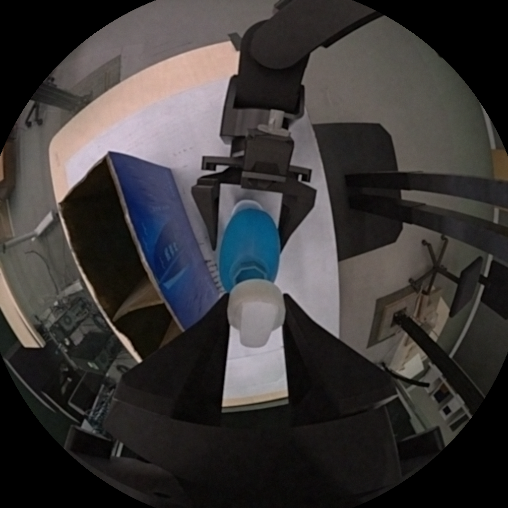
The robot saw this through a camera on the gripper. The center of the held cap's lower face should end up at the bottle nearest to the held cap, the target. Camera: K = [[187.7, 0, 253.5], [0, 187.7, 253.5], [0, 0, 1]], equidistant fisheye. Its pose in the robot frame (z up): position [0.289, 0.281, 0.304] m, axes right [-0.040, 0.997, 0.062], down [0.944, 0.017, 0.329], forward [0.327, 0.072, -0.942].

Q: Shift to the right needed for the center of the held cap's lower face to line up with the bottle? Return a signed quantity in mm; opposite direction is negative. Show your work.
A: Leading end at x=256, y=299, bottle at x=250, y=282
Gap along the axis ≈ 26.6 mm
Pushed straight on, it lands at x=253, y=279
Its miss has a component of 3.3 px to the right
Scale that way ≈ 1.39 px/mm
Offset = 3.3 / 1.39 = 2.4 mm
Answer: -2.4

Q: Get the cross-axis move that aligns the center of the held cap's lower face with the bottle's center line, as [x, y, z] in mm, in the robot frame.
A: [2.8, -2.0, 0.0]

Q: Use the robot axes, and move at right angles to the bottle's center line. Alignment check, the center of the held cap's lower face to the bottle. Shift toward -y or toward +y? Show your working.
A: Move to the right ≈ -2.4 mm, along [-0.14, 0.99, 0.00]
Move further from the camera ≈ 2.5 mm, along [0.99, 0.14, 0.00]
y: -2.4 × 0.99 + 2.5 × 0.14 = -2.0 mm
Answer: -y

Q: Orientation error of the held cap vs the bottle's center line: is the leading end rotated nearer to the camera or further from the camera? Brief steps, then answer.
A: If it were straight, the held cap would be seen about 33° from end-on
It's seen about 45° from end-on
Its back end leans 45 - 33 = 12° further from the camera, so its leading end points nearer to the camera
Answer: nearer

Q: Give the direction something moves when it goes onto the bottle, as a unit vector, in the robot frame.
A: [0.00, 0.00, -1.00]

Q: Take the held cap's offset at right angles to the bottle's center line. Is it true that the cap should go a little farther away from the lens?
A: Yes

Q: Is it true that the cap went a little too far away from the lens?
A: No

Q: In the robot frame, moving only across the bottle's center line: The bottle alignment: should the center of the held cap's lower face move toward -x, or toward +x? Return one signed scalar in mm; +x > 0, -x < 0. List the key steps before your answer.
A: Move to the right ≈ -2.4 mm, along [-0.14, 0.99, 0.00]
Move further from the camera ≈ 2.5 mm, along [0.99, 0.14, 0.00]
x: -2.4 × -0.14 + 2.5 × 0.99 = 2.8 mm
Answer: 2.8

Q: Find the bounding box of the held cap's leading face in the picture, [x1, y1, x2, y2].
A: [229, 278, 282, 316]

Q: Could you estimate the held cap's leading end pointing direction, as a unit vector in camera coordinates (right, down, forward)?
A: [0.01, -0.52, 0.86]

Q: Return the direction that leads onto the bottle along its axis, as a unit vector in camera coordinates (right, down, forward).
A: [-0.06, -0.33, 0.94]

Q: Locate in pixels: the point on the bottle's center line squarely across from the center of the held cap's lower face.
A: x=252, y=303

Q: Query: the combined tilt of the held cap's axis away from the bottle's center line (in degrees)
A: 13°
